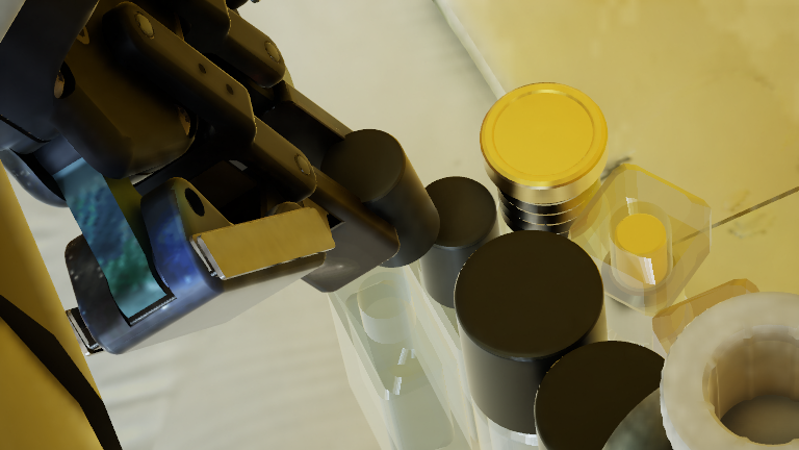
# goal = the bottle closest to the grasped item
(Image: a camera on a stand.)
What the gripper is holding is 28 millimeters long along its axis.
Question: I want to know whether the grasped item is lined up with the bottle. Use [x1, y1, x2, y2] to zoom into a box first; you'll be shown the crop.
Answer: [260, 130, 510, 380]
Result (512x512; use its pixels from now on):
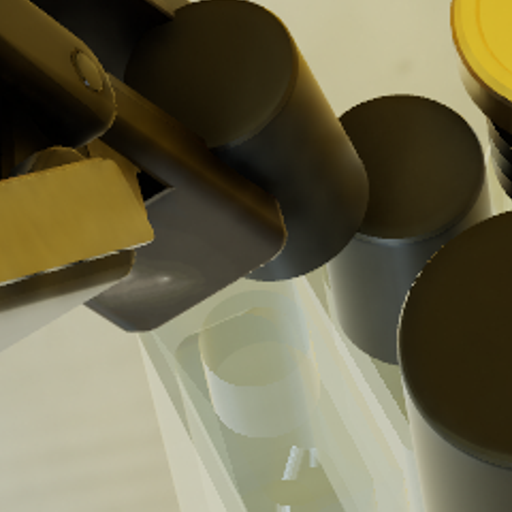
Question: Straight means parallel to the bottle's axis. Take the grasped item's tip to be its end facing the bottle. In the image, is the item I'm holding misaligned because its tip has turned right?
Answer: Yes
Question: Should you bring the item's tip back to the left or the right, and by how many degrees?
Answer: The left, 11°
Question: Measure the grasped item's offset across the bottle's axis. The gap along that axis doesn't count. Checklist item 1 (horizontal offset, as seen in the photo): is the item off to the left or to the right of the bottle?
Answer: Right
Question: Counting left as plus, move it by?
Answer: 6.0 mm
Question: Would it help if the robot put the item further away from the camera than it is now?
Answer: No
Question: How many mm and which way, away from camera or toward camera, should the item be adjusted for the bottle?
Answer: 3.8 mm toward the camera.
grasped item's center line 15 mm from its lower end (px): (242, 133)
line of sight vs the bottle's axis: 31°
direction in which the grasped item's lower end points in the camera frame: [0.29, 0.50, 0.82]
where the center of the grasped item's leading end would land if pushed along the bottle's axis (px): (302, 298)
